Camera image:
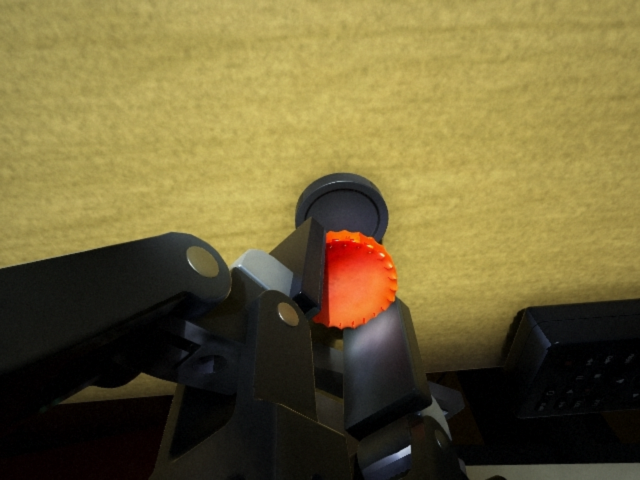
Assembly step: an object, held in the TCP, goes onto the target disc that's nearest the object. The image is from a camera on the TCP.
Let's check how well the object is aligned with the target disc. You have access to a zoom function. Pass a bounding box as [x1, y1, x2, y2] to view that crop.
[260, 140, 470, 350]
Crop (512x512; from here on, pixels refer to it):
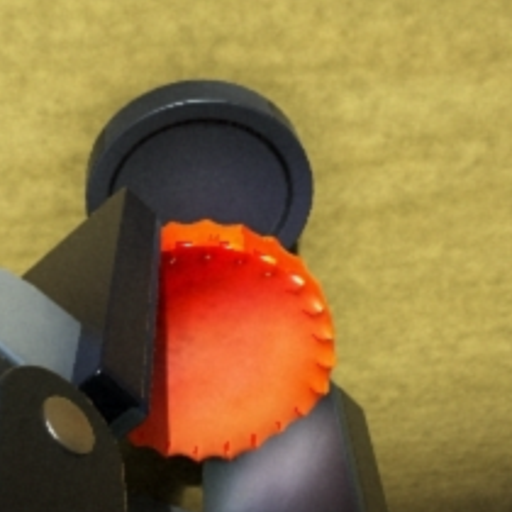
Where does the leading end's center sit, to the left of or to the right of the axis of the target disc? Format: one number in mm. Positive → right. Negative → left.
-2.8
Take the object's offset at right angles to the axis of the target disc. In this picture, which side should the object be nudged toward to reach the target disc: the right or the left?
It should be nudged toward the right.
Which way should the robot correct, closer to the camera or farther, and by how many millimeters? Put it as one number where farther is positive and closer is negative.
-6.0 mm
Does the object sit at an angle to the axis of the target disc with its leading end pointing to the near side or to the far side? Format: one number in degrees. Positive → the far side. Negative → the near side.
8
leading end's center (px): [202, 331]
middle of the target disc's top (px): [200, 203]
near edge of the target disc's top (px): [182, 100]
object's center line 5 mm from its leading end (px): [201, 353]
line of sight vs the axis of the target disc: 33°
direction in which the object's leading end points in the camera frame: [0.06, -0.47, 0.88]
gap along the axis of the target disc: 19.8 mm
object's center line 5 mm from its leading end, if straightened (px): [206, 357]
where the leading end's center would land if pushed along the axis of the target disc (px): [187, 241]
